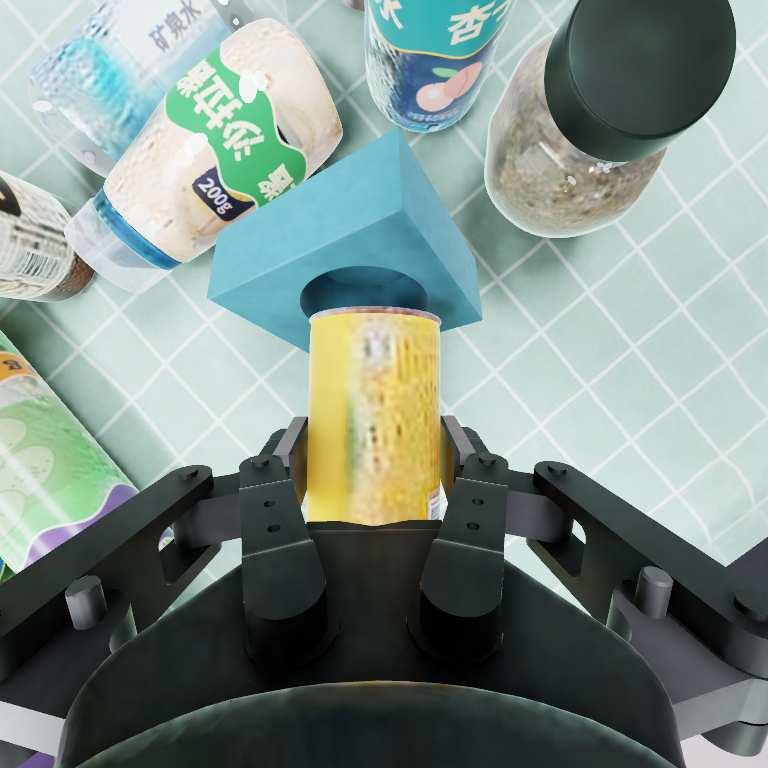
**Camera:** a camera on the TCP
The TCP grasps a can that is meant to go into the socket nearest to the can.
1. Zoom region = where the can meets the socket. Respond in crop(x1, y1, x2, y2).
crop(100, 120, 570, 590)
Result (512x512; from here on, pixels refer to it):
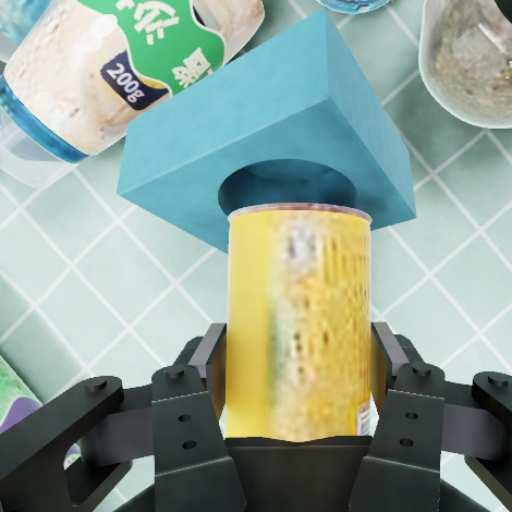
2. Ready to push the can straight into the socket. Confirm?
No. Tilt the can's tail end 19° towards the camera, pivoting on its leading end. Shift the can 0.0043 m left and 0.0062 m away from the camera. Then push it straight in.
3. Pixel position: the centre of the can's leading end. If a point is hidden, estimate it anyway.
(300, 218)
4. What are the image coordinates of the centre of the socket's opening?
(288, 203)
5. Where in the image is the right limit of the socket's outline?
(357, 203)
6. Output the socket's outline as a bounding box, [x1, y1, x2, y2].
[217, 158, 358, 236]
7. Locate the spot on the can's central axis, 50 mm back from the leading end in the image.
(298, 360)
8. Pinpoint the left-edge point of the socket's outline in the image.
(218, 203)
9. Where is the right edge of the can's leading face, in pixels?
(370, 219)
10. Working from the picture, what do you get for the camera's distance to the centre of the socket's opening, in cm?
16.2 cm
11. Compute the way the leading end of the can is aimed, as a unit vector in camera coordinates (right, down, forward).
[0.01, -1.00, 0.03]
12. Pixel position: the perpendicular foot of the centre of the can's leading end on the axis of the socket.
(288, 227)
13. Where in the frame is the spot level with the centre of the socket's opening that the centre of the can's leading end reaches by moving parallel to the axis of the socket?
(299, 194)
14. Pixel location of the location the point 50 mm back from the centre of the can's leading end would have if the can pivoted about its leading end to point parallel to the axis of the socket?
(301, 359)
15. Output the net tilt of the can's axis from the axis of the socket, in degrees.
19°
